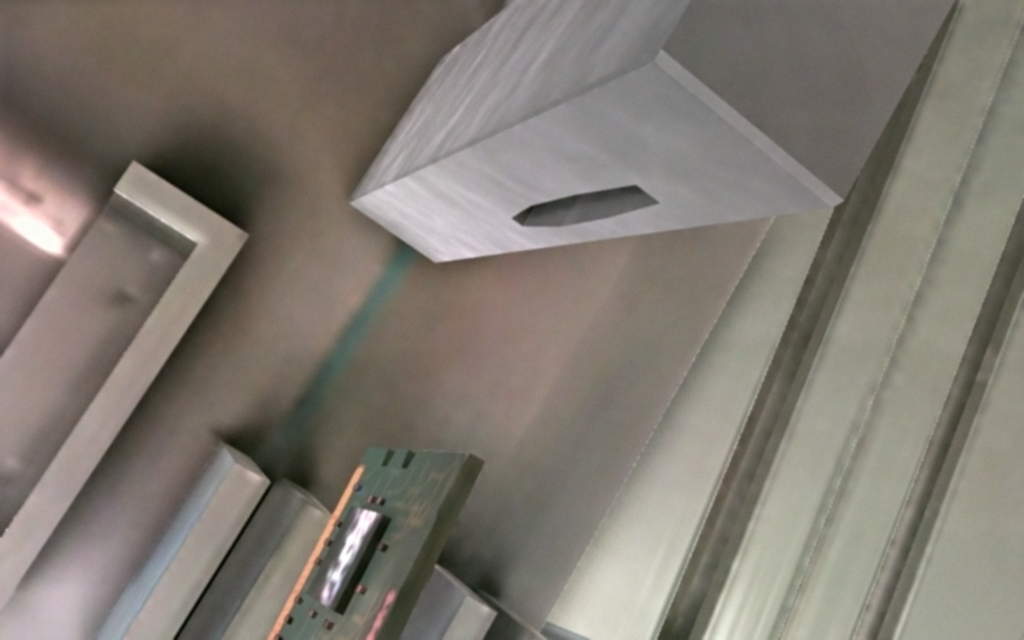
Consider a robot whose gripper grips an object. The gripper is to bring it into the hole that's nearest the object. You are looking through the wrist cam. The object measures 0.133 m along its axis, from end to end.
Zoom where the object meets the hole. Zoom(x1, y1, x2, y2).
zoom(160, 10, 790, 640)
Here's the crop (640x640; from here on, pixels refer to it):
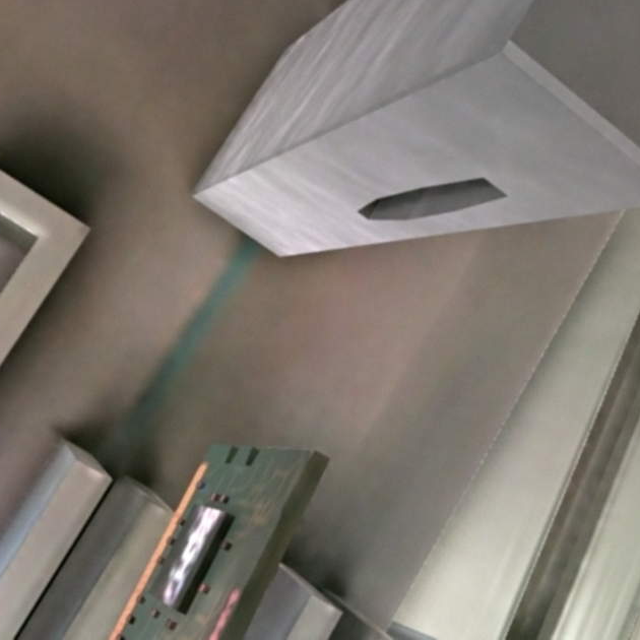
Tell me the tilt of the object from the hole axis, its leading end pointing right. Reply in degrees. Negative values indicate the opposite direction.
-4
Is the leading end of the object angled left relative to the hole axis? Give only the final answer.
Yes
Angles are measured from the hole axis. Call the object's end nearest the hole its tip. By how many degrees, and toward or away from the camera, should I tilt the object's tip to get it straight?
6 degrees, toward the camera.
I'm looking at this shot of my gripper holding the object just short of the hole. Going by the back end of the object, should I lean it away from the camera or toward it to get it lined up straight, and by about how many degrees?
Away from the camera, 6°
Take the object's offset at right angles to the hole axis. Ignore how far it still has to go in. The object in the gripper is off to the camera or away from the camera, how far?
Away from the camera, 4 mm.
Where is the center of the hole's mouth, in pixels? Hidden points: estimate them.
(419, 203)
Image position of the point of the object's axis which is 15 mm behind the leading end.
(187, 596)
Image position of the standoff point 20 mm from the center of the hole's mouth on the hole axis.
(311, 381)
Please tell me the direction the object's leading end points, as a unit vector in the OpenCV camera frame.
[0.43, -0.86, 0.28]
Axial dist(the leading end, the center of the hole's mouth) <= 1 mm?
No
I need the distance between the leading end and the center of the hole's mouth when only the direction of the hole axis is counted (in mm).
28 mm
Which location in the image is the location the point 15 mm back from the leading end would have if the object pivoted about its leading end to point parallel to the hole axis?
(177, 589)
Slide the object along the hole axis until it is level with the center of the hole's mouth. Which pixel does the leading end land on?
(407, 210)
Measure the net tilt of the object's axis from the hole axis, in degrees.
8 degrees
